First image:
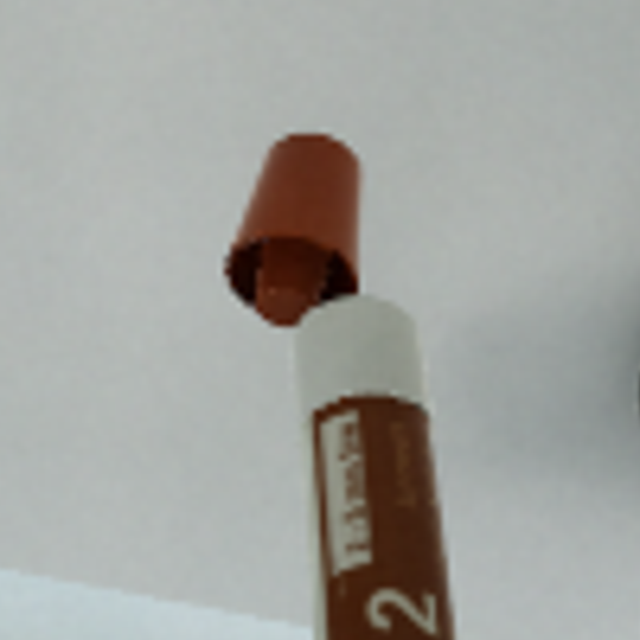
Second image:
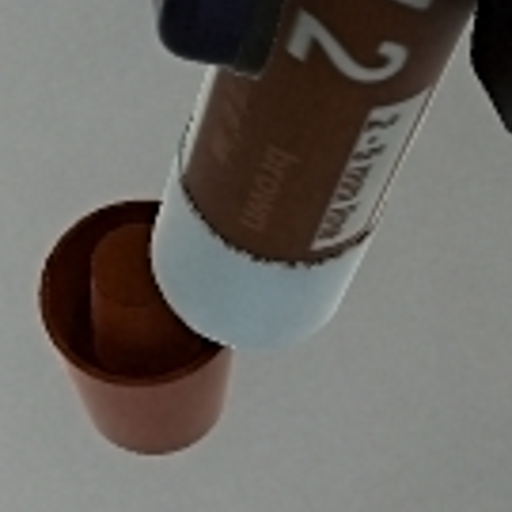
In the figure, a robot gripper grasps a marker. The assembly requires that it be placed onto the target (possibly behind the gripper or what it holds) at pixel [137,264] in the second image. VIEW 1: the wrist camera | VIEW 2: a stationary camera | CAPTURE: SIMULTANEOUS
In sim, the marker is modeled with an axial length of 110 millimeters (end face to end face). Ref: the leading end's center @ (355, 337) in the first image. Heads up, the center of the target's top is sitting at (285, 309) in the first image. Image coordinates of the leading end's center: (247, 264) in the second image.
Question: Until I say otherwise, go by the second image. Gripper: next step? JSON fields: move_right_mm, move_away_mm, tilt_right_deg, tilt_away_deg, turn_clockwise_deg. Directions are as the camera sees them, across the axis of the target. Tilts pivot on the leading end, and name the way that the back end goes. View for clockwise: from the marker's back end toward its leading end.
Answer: {"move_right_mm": -9.8, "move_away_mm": 2.0, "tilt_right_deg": -12, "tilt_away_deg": -1, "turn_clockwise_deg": 0}
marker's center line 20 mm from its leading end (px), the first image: (368, 455)
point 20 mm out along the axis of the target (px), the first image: (262, 426)
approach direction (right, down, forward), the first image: [0.17, -0.88, 0.43]
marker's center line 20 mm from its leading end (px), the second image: (293, 150)
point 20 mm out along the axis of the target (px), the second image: (122, 157)
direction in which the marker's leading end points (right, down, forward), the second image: [-0.16, 0.34, 0.93]
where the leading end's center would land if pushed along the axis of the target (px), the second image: (248, 275)
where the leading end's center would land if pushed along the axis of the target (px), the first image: (357, 324)
